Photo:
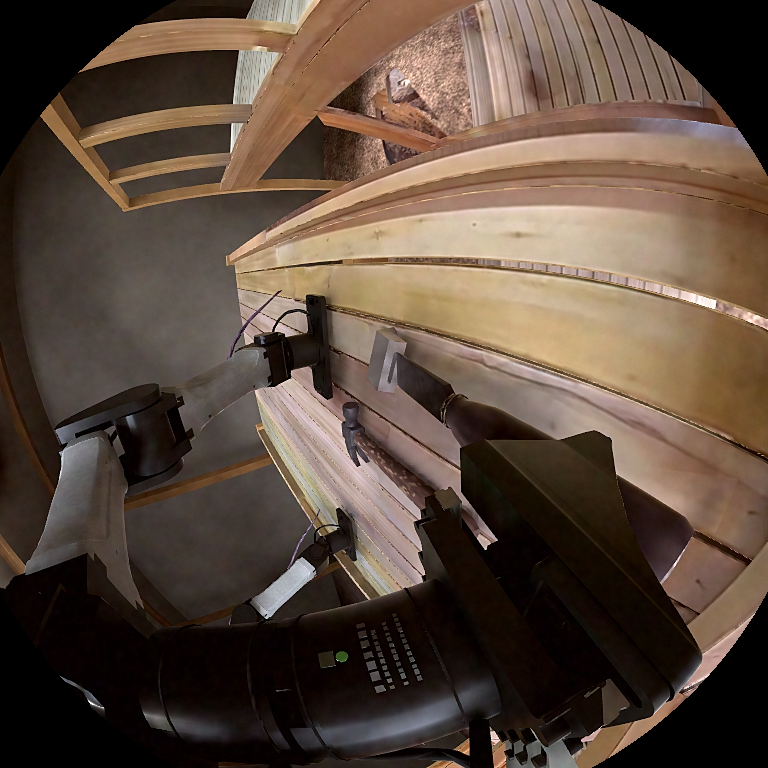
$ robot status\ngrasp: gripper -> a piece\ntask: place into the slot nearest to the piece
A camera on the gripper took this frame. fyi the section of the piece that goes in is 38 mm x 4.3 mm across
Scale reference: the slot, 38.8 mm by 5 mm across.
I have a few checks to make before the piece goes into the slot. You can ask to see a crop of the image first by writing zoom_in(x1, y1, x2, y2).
zoom_in(340, 310, 490, 460)
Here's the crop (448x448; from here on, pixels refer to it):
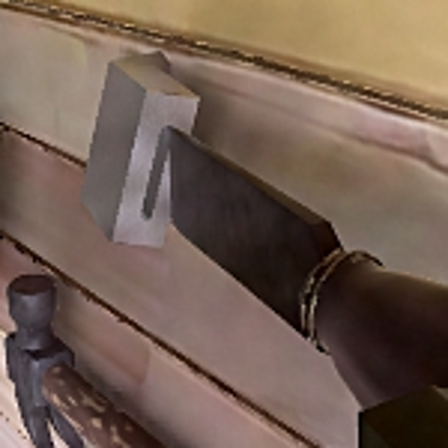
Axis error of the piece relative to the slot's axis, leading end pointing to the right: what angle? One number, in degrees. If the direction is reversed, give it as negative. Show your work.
Leading end at (170, 175)
50 mm back along its center line: (228, 216)
If it were straight, that would be at (223, 228)
The difference has a component of 5.0 px to the right
At about 2.93 px/mm, that's 5.0 / 2.93 = 1.7 mm
Its tail end leans asin(1.7 / 50) = 2° that way, so its leading end points to the left
Answer: -2
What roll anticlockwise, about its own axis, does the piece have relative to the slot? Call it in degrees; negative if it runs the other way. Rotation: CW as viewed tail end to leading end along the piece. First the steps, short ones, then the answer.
Across its leading end, its midline runs from (168, 125) to (172, 222)
Matched to the slot, that would run from (180, 125) to (160, 223)
So it's rolled about 15° anticlockwise
Answer: 15
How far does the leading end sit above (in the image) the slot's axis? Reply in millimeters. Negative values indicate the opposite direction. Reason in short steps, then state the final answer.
Leading end at (170, 175), slot at (156, 173)
Gap along the axis ≈ 15.8 mm
Pushed straight in, it lands at (156, 161)
Its miss has a component of 12.8 px toward the top of the picture
Scale that way ≈ 2.46 px/mm
Offset = 12.8 / 2.46 = 5.2 mm
Answer: 5.2
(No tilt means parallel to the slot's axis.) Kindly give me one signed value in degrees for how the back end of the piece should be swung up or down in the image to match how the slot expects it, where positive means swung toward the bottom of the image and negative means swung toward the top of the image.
+4°
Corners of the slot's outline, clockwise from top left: (161, 124), (173, 126), (151, 220), (139, 219)
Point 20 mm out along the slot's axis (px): (174, 192)
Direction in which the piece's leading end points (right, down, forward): [-0.33, -0.31, 0.89]
